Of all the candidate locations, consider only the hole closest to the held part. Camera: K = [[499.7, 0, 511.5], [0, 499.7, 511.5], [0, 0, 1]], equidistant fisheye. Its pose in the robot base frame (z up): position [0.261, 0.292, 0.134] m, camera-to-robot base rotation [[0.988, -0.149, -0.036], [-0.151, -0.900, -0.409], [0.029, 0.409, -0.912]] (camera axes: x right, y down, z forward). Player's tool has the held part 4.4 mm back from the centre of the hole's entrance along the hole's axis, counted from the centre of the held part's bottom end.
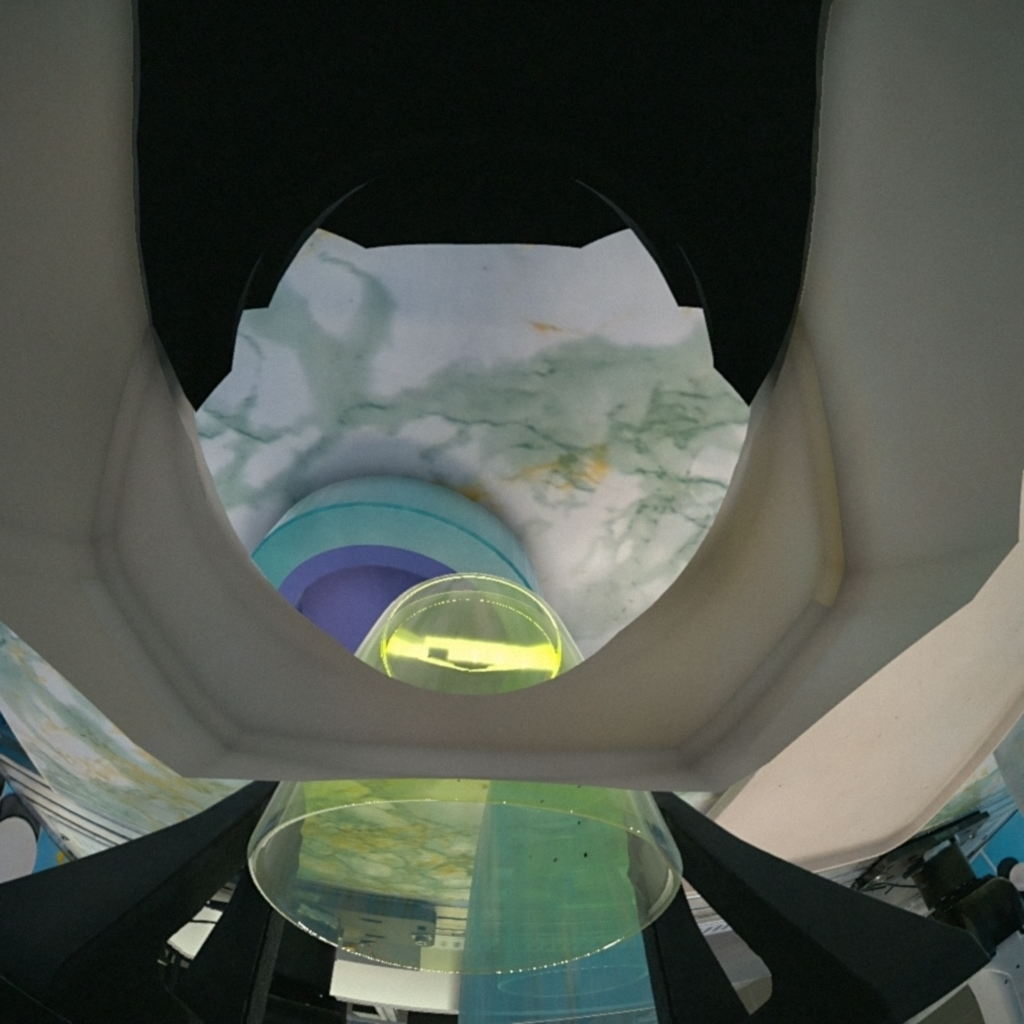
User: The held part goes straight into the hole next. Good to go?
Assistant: No. Swing the held part's back end 5 degrees away from the camera, pivoting on its leading end. Shift the held part 25.0 mm left and 9.3 mm away from the camera. Then slide it straight in.
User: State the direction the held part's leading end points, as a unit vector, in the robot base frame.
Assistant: [-0.02, -0.08, -1.00]
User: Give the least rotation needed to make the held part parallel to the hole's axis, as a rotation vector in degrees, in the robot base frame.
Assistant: [4, -1, 0]
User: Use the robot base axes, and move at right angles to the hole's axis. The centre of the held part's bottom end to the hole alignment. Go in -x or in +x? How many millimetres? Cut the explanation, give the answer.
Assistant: -x, 26.7 mm
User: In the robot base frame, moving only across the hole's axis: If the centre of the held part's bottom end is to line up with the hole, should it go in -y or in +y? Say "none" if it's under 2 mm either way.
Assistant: none
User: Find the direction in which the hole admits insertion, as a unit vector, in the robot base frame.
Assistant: [0.00, 0.00, -1.00]
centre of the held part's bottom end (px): [471, 655]
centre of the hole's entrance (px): [385, 653]
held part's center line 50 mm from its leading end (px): [465, 793]
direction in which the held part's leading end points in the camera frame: [-0.04, -0.34, 0.94]
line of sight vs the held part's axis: 36 degrees
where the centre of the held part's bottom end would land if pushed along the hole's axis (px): [471, 645]
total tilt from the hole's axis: 5 degrees
